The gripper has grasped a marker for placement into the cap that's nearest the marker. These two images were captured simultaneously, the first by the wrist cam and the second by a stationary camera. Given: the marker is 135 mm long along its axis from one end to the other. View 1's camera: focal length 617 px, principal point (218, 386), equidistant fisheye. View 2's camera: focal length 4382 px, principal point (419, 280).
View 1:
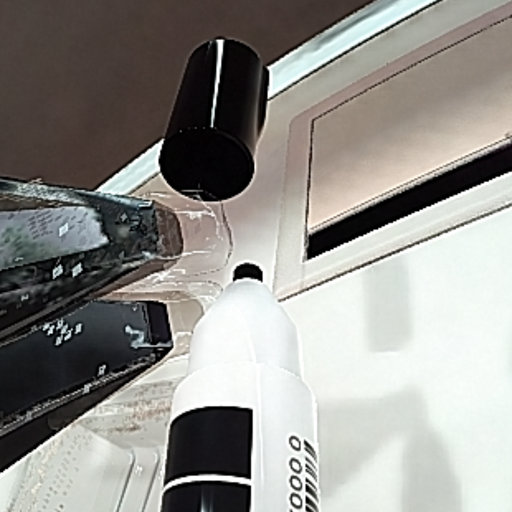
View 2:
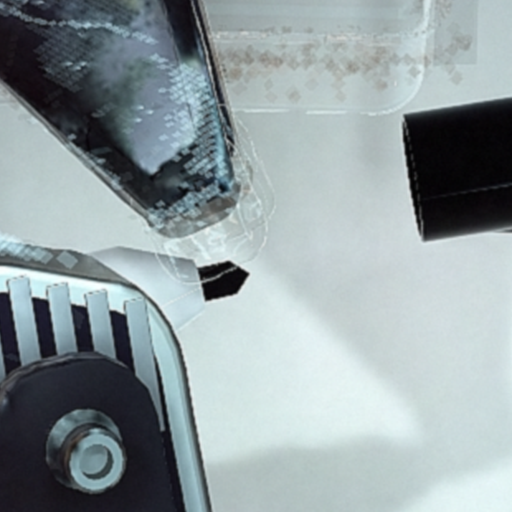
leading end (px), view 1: (248, 263)
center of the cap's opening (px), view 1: (206, 166)
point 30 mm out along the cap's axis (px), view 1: (177, 315)
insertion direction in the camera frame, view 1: [0.11, -0.85, 0.52]
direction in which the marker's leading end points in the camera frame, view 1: [0.05, -0.80, 0.60]
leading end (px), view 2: (249, 273)
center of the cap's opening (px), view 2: (412, 178)
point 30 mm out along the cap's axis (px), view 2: (153, 219)
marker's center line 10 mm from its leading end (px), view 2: (165, 293)
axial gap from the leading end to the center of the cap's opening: 20.0 mm
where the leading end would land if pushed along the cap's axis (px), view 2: (421, 246)
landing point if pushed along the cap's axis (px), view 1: (257, 171)

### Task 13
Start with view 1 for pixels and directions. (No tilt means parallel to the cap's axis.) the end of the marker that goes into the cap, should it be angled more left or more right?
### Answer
right

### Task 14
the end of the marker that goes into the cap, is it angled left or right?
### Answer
left

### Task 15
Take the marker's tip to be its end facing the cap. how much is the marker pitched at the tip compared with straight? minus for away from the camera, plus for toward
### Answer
-5°

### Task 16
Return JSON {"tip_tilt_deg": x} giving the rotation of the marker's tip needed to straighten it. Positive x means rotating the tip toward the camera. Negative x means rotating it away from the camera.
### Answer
{"tip_tilt_deg": 5}

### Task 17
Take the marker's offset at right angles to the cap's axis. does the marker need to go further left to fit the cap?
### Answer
yes

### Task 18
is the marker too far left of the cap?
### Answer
no
